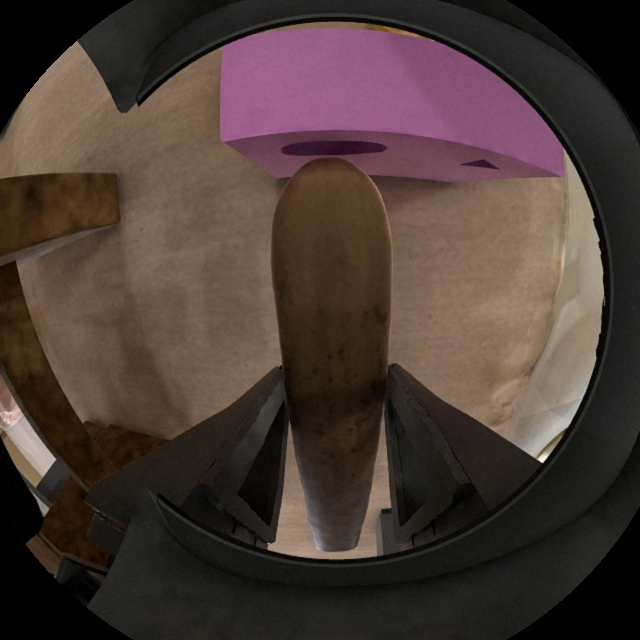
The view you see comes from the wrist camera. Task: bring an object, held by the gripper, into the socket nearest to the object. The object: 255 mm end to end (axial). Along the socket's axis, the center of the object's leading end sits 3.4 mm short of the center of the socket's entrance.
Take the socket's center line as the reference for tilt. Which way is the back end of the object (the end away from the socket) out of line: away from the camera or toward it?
Toward it
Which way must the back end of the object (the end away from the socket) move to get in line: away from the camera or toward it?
Away from the camera
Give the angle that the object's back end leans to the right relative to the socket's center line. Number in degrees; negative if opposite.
0
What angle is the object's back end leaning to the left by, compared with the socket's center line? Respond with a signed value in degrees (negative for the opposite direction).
0
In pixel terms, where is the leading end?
(327, 157)
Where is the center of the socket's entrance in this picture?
(333, 148)
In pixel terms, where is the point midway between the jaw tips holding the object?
(336, 377)
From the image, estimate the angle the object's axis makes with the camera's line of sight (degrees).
75°
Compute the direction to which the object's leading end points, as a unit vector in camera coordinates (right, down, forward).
[-0.04, -0.93, -0.36]
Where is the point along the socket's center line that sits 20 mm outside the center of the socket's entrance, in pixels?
(336, 209)
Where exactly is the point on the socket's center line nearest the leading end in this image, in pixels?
(334, 158)
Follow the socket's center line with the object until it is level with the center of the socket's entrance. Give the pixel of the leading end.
(327, 147)
